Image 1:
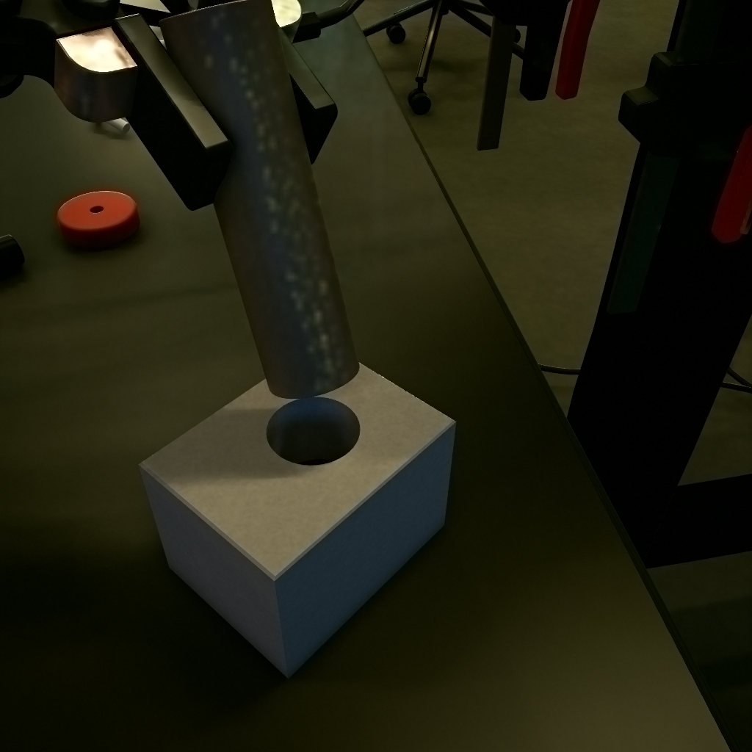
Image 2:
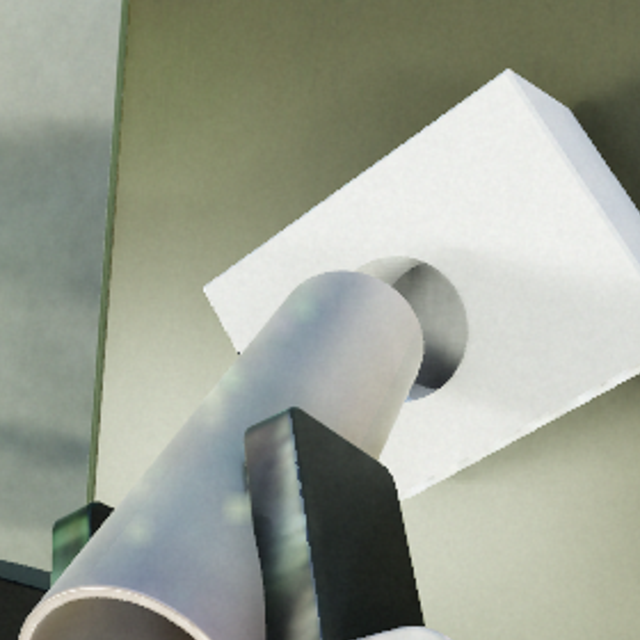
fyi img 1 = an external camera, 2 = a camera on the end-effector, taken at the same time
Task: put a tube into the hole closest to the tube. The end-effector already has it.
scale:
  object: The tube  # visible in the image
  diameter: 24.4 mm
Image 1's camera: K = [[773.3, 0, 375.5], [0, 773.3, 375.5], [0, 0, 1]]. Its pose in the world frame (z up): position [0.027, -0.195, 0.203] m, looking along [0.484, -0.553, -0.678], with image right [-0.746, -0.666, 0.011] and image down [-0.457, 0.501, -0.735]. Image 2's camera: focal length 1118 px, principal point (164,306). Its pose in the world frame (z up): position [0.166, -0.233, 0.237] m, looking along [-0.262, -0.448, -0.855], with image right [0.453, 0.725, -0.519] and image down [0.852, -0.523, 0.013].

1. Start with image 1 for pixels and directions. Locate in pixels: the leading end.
(314,376)

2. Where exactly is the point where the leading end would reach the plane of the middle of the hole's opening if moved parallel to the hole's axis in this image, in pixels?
(317,425)

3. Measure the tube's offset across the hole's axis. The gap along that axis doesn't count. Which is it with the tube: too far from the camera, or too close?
Too far from the camera, 1 mm.

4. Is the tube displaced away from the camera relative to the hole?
Yes

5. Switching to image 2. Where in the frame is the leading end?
(348,340)

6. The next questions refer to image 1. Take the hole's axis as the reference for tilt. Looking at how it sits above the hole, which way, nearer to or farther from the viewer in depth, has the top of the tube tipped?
Away from the viewer

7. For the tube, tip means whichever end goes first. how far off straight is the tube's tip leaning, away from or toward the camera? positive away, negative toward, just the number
-19°

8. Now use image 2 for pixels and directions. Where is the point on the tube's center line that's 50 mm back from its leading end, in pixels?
(254,492)

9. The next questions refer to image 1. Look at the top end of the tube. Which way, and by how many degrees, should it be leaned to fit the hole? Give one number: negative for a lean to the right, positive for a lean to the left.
-11°

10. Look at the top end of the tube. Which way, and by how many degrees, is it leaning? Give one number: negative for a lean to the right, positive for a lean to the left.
+11°

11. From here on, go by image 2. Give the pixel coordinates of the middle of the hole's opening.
(395,329)

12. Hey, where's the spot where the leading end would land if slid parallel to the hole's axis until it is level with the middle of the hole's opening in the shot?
(387,336)

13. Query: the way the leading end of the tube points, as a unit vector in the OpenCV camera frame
[0.38, -0.35, 0.86]

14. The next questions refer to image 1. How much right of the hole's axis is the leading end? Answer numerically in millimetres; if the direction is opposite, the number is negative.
1

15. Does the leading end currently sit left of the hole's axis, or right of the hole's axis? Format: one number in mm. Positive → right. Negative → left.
1

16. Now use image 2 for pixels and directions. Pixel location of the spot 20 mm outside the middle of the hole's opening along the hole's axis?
(352,333)

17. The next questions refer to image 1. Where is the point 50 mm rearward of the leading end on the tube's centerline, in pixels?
(263,188)

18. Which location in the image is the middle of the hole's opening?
(313,429)

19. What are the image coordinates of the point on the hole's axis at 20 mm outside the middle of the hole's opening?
(309,376)
